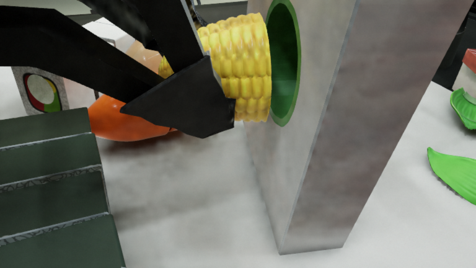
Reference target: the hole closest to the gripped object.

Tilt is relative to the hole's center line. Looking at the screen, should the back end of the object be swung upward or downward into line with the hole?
upward
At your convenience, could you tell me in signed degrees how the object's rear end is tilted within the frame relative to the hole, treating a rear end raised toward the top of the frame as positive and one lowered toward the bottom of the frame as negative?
-2°
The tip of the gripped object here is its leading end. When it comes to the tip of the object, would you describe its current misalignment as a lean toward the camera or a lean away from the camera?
Toward
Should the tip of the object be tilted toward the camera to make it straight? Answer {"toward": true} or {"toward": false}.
{"toward": false}
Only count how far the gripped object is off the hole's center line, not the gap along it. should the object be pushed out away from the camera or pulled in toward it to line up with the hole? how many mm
pulled in toward the camera, 3.7 mm
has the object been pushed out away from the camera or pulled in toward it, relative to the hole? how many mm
pushed out away from the camera, 3.7 mm
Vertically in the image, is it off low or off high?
Low
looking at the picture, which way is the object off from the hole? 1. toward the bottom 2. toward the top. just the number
1
